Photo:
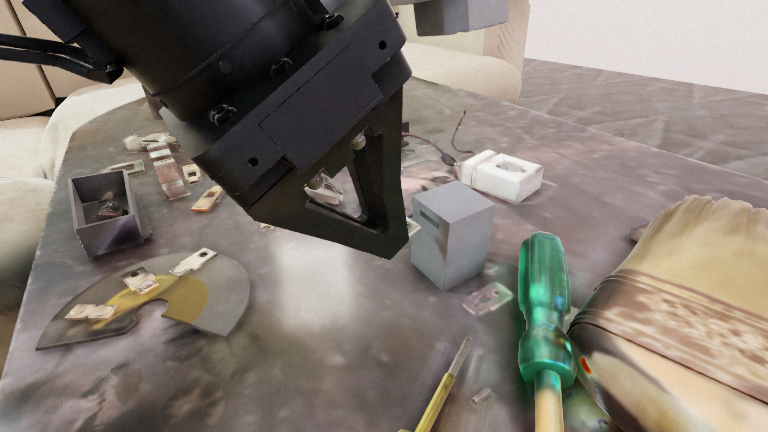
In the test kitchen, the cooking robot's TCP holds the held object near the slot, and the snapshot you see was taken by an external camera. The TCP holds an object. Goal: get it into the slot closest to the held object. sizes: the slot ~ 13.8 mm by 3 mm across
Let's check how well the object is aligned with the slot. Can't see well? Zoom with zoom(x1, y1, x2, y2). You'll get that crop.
zoom(390, 160, 490, 260)
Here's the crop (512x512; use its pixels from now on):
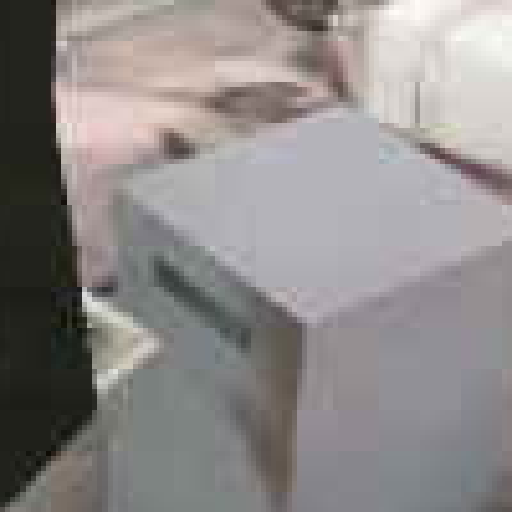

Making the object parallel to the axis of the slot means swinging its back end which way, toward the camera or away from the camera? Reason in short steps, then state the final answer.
If it were straight, the object would be seen about 60° from end-on
It's seen about 72° from end-on
Its back end leans 72 - 60 = 12° away from the camera, so its leading end points toward the camera
=> toward

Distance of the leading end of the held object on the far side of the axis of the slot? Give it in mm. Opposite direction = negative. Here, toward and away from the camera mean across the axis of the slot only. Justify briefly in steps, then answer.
Leading end at (117, 315), slot at (199, 303)
Gap along the axis ≈ 9.6 mm
Pushed straight in, it lands at (195, 283)
Its miss has a component of 3.5 px toward the camera
Scale that way ≈ 5.4 px/mm
Offset = 3.5 / 5.4 = 0.6 mm
=> -0.6

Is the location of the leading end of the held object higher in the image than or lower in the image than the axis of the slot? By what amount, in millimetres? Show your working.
Leading end at (117, 315), slot at (199, 303)
Gap along the axis ≈ 9.6 mm
Pushed straight in, it lands at (195, 283)
Its miss has a component of 19.8 px up in the image
Scale that way ≈ 10.1 px/mm
Offset = 19.8 / 10.1 = 2.0 mm
=> higher, 2.0 mm

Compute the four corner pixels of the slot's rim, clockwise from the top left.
(158, 259), (245, 325), (243, 349), (156, 283)

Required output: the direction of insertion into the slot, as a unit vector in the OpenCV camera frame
[0.84, -0.32, 0.44]

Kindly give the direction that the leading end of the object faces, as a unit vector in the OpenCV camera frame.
[0.76, -0.59, 0.26]

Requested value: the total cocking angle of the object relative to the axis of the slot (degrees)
19 deg
